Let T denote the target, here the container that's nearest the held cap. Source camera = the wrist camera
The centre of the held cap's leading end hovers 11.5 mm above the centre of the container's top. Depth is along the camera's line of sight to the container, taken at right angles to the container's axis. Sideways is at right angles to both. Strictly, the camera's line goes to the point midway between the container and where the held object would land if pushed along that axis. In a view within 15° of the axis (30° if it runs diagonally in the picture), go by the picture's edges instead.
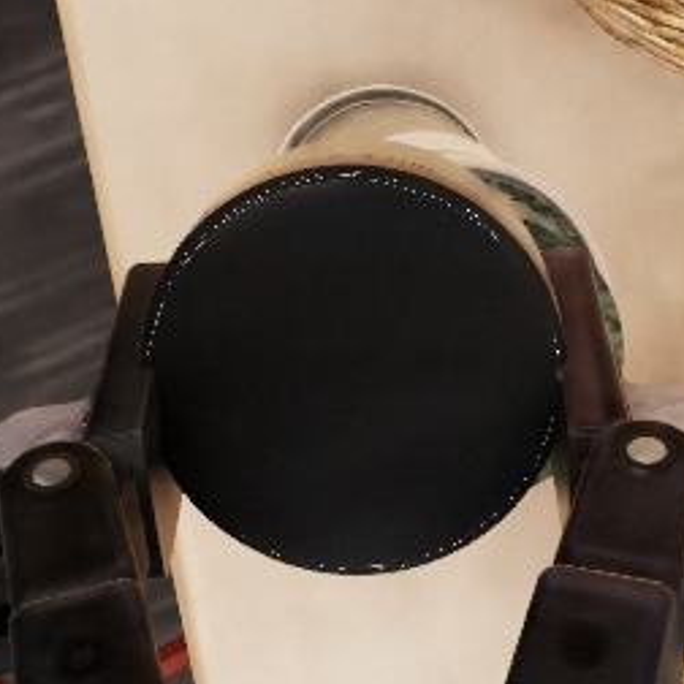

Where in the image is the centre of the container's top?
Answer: (477, 360)
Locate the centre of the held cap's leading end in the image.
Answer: (360, 330)
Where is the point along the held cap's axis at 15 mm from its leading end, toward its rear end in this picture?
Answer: (353, 366)
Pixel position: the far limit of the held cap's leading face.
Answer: (439, 497)
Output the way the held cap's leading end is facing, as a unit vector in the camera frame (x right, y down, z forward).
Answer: [0.05, -0.20, 0.98]
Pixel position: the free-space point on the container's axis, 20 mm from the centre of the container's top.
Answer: (506, 409)
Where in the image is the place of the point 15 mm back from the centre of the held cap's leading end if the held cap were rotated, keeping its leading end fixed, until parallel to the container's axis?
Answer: (372, 366)
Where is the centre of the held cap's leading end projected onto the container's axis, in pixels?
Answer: (493, 387)
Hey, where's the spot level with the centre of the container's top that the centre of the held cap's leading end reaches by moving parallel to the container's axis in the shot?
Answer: (351, 306)
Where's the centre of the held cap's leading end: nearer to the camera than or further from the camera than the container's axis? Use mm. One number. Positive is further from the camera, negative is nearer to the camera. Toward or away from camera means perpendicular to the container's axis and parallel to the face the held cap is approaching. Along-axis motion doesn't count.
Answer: -14.8
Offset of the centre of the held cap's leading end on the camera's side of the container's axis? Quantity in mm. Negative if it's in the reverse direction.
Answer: +14.8
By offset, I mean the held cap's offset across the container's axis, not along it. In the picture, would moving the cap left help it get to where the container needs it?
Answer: No
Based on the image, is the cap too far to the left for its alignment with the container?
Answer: Yes
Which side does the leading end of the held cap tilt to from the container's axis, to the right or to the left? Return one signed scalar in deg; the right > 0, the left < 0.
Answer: +8
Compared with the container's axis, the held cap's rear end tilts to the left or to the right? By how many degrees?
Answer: left, 8°
